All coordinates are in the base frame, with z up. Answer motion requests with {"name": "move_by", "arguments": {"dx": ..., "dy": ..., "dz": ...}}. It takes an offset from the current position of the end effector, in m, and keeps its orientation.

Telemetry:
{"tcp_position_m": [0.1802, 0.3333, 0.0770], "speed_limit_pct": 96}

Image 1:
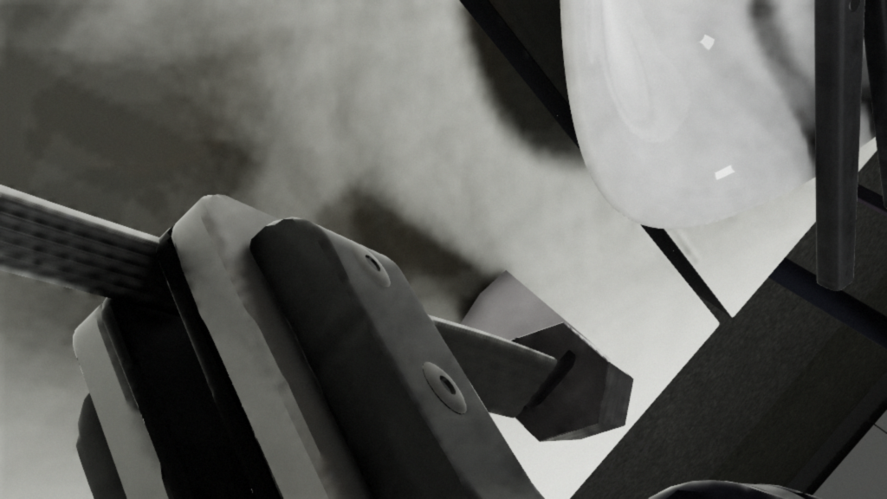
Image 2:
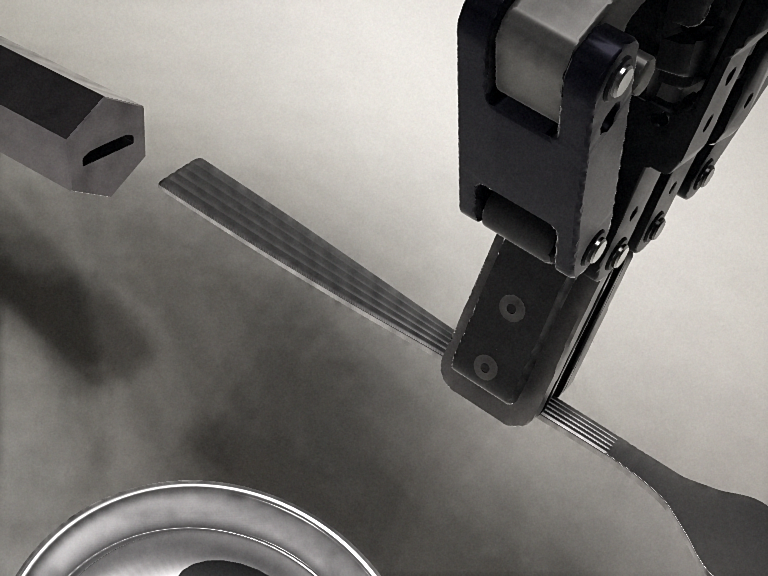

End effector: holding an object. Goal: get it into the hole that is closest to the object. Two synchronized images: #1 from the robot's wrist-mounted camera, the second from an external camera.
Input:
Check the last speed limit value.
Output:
96%

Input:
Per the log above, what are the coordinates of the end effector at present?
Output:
[0.1802, 0.3333, 0.0770]

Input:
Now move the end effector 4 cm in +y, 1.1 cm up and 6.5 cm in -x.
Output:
{"name": "move_by", "arguments": {"dx": -0.0650, "dy": 0.0400, "dz": 0.0110}}
